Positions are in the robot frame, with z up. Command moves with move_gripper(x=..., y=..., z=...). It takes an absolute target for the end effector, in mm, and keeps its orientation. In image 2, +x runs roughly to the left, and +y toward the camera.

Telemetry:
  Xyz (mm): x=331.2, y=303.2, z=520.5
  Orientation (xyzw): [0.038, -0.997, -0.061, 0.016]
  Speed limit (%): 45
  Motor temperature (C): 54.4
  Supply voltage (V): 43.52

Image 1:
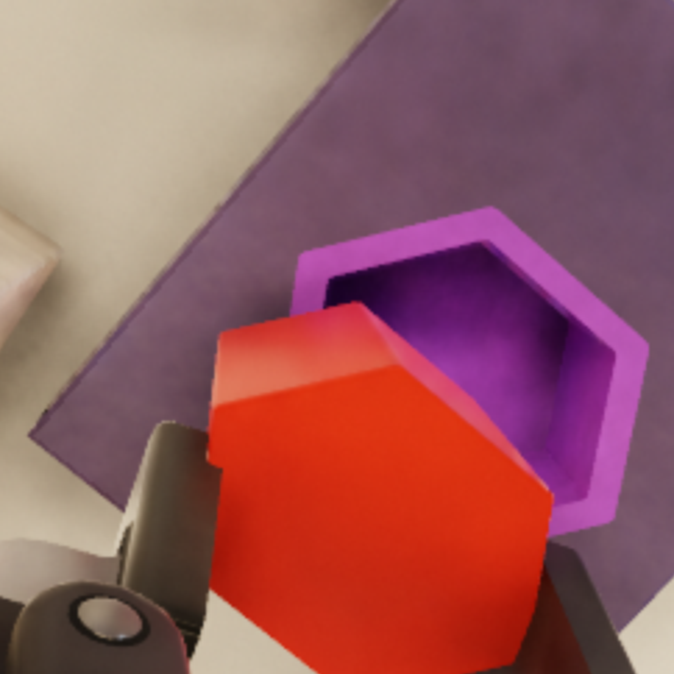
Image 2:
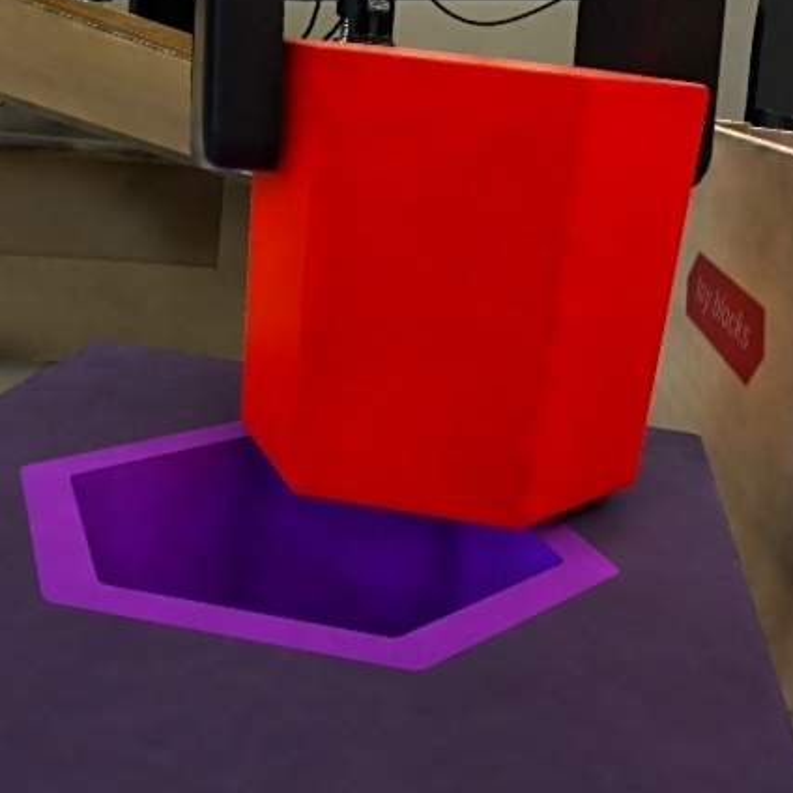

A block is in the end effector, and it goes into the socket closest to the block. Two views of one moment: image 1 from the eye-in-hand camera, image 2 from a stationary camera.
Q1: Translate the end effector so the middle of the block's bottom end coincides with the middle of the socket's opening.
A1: move_gripper(x=344.3, y=314.4, z=518.1)
